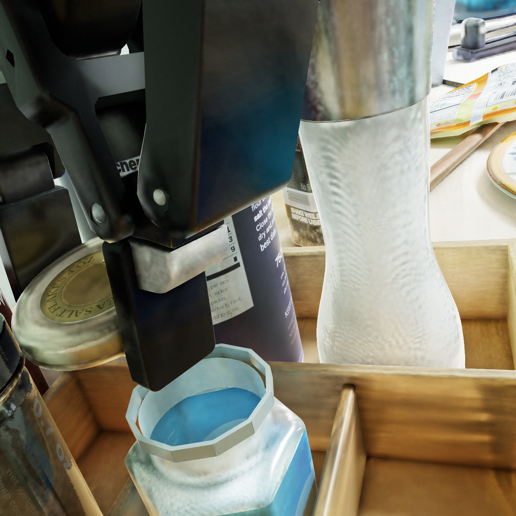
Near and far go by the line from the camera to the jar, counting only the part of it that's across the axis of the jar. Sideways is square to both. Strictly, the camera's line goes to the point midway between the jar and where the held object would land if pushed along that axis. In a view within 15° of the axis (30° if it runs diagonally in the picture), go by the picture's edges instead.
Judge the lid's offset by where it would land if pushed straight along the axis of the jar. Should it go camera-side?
Yes.

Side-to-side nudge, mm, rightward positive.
14.0 mm

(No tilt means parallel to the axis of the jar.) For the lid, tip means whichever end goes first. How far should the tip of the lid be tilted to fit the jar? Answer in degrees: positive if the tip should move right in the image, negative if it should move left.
-7.0°

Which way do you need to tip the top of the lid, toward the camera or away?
away
